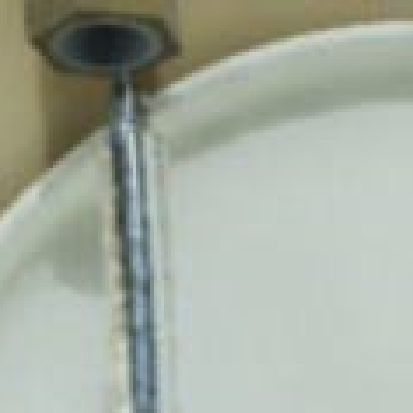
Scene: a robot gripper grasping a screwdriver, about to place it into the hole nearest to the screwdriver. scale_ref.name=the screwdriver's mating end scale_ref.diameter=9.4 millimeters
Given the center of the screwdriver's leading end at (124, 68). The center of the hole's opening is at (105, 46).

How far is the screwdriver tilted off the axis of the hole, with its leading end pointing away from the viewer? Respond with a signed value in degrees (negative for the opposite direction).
-5.8

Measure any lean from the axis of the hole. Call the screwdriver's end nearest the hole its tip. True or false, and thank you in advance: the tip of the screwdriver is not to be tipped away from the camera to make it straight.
False

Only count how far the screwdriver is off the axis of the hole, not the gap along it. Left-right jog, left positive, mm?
2.2 mm

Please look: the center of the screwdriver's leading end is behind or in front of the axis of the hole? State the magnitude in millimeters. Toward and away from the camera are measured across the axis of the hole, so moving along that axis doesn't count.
2.9 mm in front

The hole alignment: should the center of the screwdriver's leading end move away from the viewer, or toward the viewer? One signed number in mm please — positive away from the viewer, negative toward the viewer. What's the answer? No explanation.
2.9

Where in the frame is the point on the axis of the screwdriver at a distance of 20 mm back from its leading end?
(135, 200)

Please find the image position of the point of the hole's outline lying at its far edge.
(107, 66)

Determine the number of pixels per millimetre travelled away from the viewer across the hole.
3.3

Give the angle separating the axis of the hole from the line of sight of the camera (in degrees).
59.9

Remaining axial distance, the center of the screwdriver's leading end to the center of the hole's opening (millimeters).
5.6 mm

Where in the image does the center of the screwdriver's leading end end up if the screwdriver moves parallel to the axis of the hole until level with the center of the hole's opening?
(121, 35)
